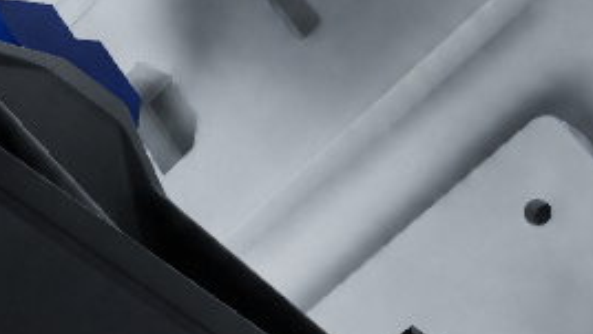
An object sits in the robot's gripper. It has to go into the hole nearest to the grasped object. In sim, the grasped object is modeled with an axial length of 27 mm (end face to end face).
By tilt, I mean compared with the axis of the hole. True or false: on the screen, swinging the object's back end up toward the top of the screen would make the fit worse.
False
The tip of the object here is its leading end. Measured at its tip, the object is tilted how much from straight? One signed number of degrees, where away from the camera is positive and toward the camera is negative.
+12°
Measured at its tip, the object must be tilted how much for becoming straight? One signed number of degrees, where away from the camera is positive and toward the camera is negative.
-12°
